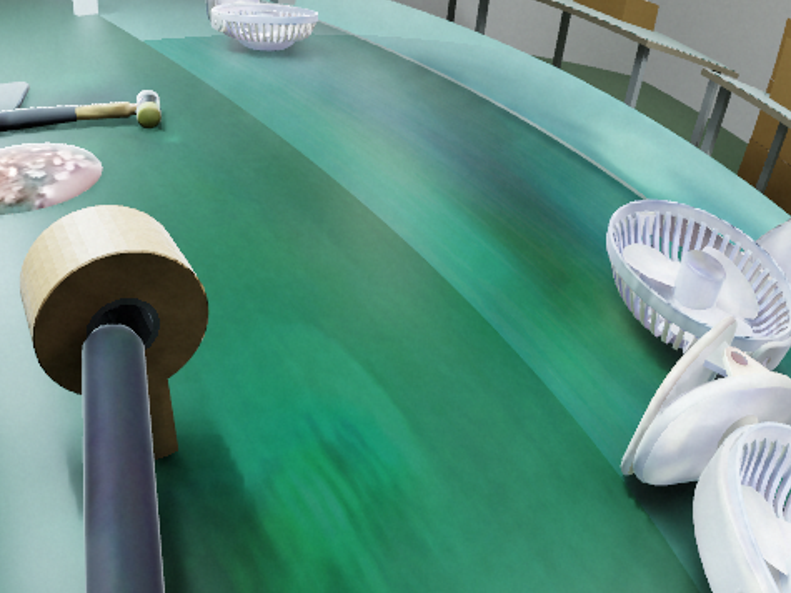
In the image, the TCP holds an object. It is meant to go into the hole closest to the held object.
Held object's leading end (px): (112, 341)
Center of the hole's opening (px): (123, 330)
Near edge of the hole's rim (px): (113, 307)
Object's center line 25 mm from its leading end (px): (115, 395)
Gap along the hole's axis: 0.51 cm
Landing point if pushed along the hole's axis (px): (109, 333)
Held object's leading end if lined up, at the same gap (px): (126, 338)
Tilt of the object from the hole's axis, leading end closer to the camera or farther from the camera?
Closer
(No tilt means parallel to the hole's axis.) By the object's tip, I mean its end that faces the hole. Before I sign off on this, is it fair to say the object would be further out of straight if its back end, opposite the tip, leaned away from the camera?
Yes
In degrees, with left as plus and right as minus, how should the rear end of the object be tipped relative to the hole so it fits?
-14°
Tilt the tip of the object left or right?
Left
